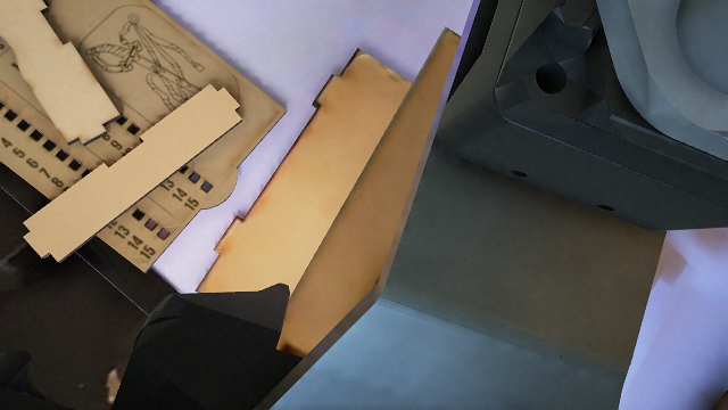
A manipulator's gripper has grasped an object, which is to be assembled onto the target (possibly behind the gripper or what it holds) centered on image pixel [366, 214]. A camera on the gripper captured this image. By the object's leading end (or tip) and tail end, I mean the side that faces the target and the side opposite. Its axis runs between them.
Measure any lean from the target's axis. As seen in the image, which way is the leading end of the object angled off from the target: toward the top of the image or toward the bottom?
bottom
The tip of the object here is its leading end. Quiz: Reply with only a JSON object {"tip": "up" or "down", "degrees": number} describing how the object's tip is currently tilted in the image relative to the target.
{"tip": "down", "degrees": 5}
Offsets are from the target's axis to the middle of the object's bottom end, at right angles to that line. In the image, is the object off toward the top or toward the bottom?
Bottom
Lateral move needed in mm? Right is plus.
3 mm
